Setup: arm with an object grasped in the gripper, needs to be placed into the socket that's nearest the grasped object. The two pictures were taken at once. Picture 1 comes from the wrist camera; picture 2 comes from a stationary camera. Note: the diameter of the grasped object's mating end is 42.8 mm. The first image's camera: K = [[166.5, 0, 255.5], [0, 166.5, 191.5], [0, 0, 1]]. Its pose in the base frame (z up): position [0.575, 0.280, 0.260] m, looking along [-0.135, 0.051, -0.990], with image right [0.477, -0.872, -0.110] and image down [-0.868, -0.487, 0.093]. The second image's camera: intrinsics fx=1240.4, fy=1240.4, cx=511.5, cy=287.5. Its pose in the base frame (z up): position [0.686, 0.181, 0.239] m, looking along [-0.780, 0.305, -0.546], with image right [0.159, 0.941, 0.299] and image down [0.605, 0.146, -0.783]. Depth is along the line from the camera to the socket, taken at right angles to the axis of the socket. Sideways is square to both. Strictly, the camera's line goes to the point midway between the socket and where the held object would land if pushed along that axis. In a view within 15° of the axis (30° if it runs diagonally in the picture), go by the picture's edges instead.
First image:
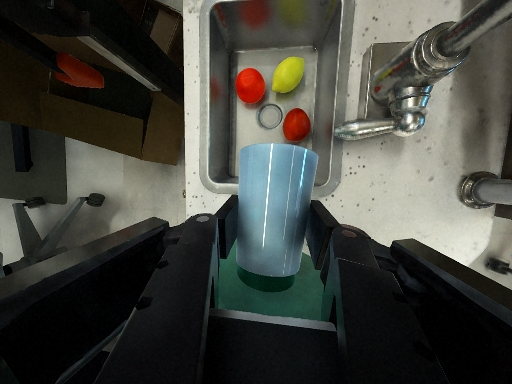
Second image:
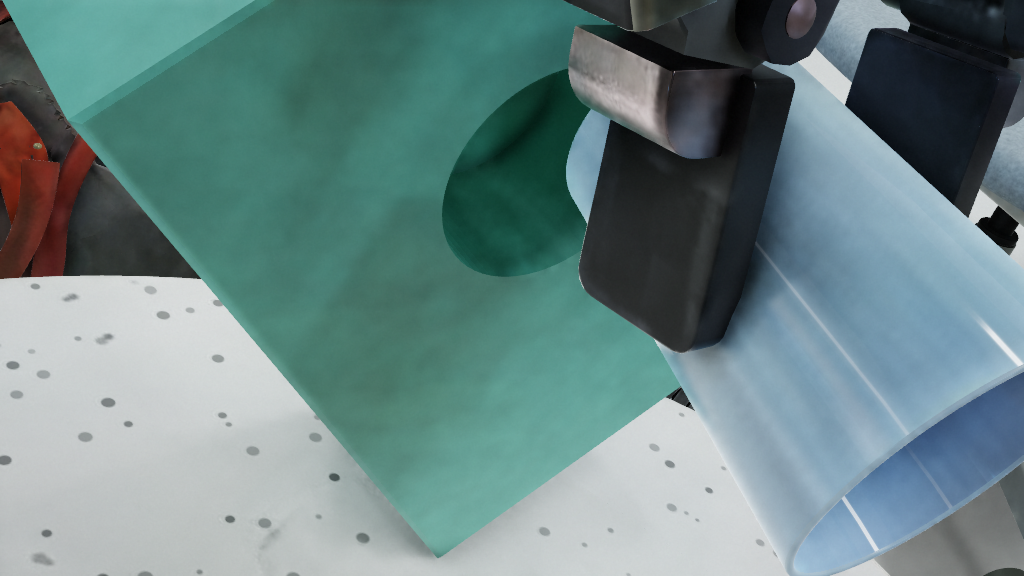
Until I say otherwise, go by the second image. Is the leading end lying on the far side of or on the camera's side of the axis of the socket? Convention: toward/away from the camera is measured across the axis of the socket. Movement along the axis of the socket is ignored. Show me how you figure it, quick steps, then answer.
The second image: leading end at (672, 121), socket at (554, 176)
The first image: leading end at (267, 263), socket at (265, 272)
Let g be the gap along the axis, d the offset away from the second image's camera, and s the offset downward in the second image
s ≈ -19.6 mm
In the second image it looks 6.3 mm out along the axis: 0.77 g + 0.64 d + 0.04 s = 6.3
In the first image it looks 0.2 mm across the axis (right is positive): -0.84 d + 0.54 s = 0.2
Solving: g = 19.9 mm, d = -12.8 mm
=> Camera's side
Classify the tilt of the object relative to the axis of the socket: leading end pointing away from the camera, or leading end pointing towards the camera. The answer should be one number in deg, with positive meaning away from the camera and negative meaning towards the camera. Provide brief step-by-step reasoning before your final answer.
If it were straight, the object would be seen about 52° from end-on
It's seen about 58° from end-on
Its tail end leans 58 - 52 = 6° away from the camera, so its leading end points towards the camera
=> -6
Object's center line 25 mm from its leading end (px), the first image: (271, 222)
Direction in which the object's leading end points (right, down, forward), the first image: [-0.11, 0.99, -0.06]
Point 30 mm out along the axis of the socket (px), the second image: (654, 282)
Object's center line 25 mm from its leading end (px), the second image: (765, 238)
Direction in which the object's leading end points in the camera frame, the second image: [-0.47, -0.73, 0.50]
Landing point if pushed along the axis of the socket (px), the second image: (600, 56)
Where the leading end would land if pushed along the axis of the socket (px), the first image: (263, 293)
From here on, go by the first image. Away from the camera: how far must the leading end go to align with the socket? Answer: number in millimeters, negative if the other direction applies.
+23.4
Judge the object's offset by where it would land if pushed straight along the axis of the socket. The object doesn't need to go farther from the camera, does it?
Yes, it does.
